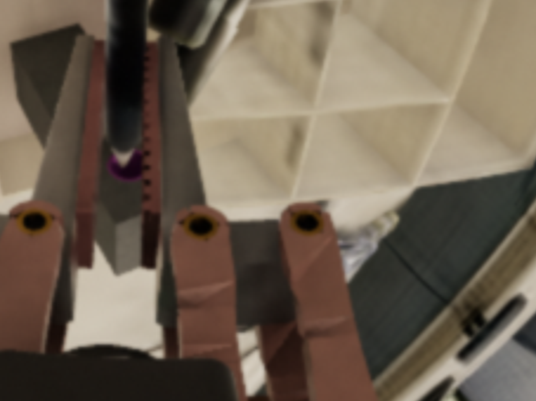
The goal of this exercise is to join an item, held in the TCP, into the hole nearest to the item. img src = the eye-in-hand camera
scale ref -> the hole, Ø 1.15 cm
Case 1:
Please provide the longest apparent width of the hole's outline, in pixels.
37
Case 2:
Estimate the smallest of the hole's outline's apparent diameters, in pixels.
28
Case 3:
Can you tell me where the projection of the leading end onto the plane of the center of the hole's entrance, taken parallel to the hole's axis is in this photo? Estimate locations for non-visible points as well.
x=122, y=166
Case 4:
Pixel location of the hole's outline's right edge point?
x=147, y=164
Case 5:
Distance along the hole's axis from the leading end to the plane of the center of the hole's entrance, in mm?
0.3 mm
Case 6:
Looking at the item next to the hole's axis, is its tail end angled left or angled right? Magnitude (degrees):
1 degree right
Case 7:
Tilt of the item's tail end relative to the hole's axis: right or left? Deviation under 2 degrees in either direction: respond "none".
none
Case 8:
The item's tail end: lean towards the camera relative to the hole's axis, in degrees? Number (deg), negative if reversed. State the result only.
9
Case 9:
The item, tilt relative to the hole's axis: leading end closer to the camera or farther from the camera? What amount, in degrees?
9 degrees farther
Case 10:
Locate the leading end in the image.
x=122, y=165
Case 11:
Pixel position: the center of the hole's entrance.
x=128, y=164
